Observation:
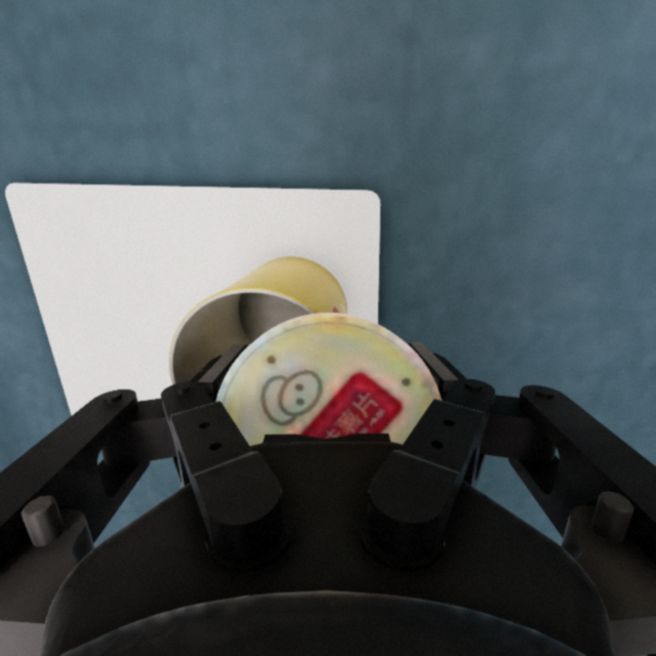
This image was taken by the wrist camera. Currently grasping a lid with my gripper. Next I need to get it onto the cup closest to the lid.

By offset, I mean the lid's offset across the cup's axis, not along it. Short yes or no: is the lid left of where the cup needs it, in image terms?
No
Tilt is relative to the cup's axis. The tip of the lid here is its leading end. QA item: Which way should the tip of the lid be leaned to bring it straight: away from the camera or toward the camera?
The tip should be leaned 12.6° toward the camera.
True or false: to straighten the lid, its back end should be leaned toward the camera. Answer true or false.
false
